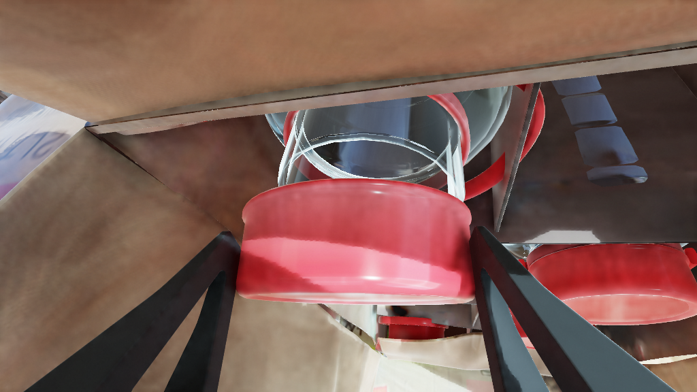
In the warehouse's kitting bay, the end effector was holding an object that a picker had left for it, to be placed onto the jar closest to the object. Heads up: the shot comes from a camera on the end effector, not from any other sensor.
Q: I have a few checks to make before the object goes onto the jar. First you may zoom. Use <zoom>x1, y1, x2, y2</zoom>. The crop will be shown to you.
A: <zoom>220, 60, 550, 390</zoom>
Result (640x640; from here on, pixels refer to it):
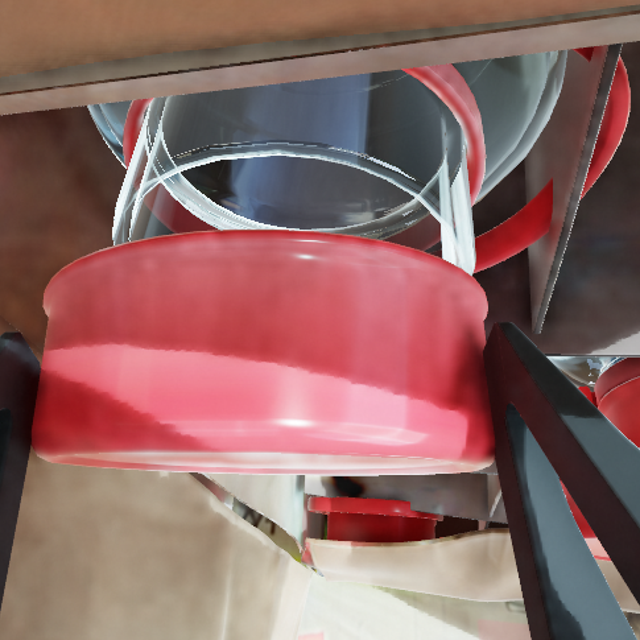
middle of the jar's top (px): (286, 273)
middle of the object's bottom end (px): (263, 318)
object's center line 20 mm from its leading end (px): (262, 395)
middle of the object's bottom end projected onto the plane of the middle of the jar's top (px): (269, 269)
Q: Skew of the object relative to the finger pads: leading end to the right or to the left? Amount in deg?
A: 1° right
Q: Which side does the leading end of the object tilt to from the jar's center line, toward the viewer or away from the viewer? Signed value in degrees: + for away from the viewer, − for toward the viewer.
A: -11
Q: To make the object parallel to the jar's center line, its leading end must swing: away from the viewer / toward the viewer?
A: away
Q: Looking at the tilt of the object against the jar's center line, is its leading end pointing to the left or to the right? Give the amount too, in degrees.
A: 7° left
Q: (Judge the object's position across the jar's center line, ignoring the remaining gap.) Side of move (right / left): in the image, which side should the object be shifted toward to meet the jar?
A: Right
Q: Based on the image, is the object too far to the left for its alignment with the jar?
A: Yes
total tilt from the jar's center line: 12°
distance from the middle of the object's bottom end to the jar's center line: 4.8 mm
